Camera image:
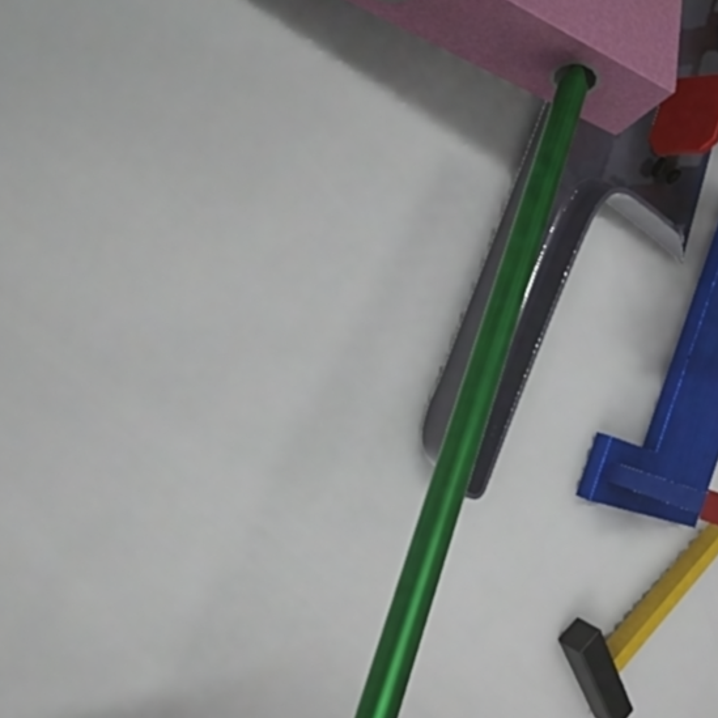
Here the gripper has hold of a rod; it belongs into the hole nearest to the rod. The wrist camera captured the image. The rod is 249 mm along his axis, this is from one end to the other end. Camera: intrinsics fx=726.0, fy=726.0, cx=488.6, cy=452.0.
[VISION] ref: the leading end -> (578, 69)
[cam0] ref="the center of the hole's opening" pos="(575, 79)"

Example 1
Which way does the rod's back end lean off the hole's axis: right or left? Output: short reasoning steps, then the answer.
Leading end at (578, 69)
50 mm back along its center line: (538, 197)
If it were straight, that would be at (563, 219)
The difference has a component of 26.5 px left
At about 3.46 px/mm, that's 26.5 / 3.46 = 7.7 mm
Its back end leans asin(7.7 / 50) = 9° that way, so its leading end points right
Answer: Left
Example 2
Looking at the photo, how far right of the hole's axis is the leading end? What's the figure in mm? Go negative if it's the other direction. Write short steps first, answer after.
Leading end at (578, 69), hole at (575, 79)
Gap along the axis ≈ 3.1 mm
Pushed straight in, it lands at (579, 60)
Its miss has a component of 2.5 px right
Scale that way ≈ 3.2 px/mm
Offset = 2.5 / 3.2 = 0.8 mm
Answer: +0.8
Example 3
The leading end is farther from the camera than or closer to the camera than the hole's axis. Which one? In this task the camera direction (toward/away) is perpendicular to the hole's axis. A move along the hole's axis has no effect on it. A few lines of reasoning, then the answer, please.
Leading end at (578, 69), hole at (575, 79)
Gap along the axis ≈ 3.1 mm
Pushed straight in, it lands at (579, 60)
Its miss has a component of 19.0 px closer to the camera
Scale that way ≈ 2.25 px/mm
Offset = 19.0 / 2.25 = 8.4 mm
Answer: Closer
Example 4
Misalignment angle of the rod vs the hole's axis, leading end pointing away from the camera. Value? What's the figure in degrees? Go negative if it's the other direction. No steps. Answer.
+10
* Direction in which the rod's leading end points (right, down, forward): [0.27, -0.90, 0.34]
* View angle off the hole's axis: 52°
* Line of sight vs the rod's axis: 42°
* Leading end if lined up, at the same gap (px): (574, 87)
